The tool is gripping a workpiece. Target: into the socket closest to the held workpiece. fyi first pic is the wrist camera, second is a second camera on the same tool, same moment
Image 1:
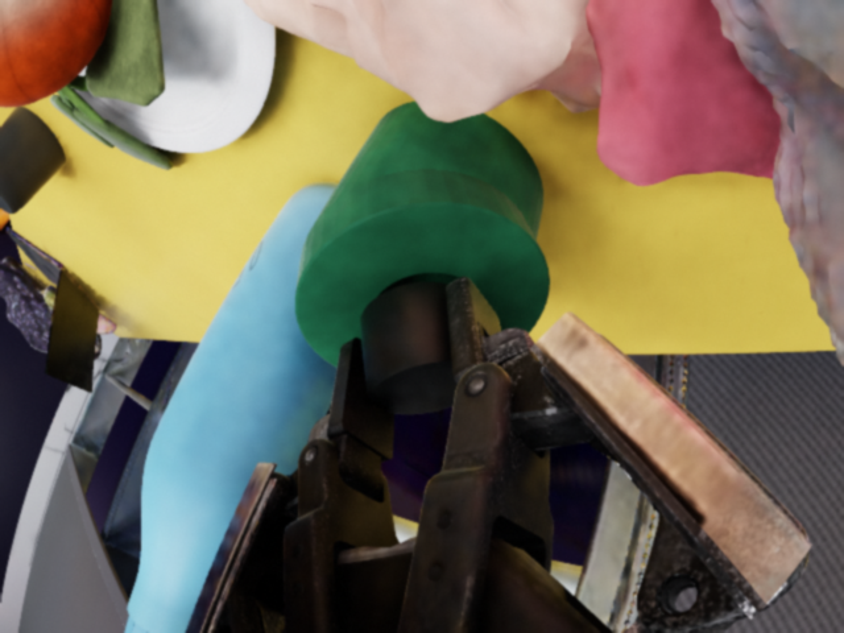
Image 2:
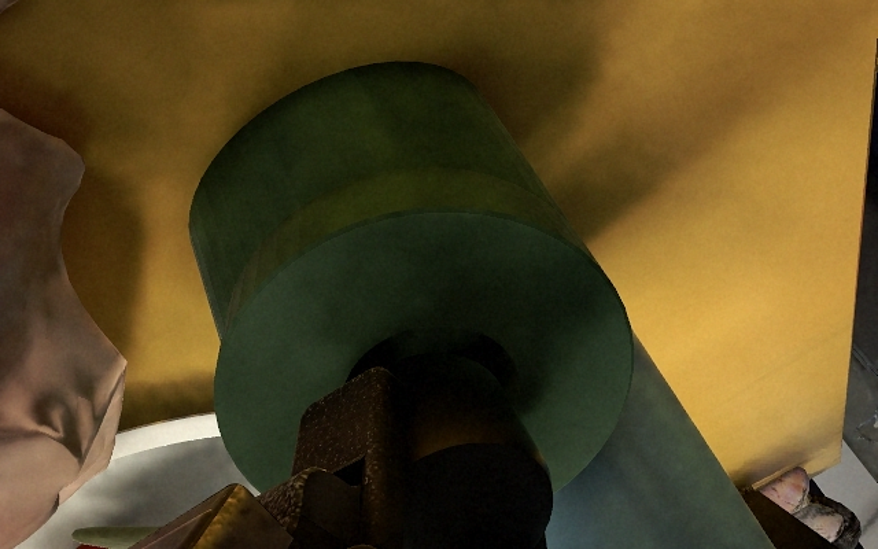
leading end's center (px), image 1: (415, 317)
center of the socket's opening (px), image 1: (425, 314)
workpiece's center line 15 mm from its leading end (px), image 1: (424, 356)
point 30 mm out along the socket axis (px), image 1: (438, 387)
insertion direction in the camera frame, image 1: [-0.12, -0.74, 0.66]
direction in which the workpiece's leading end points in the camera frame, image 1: [-0.19, -0.81, 0.56]
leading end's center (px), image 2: (423, 428)
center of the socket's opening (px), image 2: (432, 400)
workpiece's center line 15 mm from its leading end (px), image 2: (442, 475)
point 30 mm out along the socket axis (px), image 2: (455, 511)
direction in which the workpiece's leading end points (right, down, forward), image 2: [-0.26, -0.41, 0.87]
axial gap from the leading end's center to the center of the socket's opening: 3.8 mm
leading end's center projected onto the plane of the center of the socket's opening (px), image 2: (421, 416)
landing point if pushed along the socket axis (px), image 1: (414, 309)
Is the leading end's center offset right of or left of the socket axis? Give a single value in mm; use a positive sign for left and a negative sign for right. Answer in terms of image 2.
3.0
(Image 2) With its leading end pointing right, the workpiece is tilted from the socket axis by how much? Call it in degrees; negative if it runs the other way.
-7.4
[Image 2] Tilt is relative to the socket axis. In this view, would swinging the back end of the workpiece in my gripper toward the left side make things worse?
No
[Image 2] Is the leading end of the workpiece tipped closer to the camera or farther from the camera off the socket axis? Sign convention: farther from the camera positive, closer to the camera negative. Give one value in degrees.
3.6
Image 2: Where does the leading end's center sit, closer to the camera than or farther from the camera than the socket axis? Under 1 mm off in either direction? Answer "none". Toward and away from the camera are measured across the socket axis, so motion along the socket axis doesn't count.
farther
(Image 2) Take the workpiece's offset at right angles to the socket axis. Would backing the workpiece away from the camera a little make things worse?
Yes
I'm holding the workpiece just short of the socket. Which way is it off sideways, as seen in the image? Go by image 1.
Left.
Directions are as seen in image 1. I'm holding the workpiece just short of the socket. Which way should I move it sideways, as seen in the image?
Right.
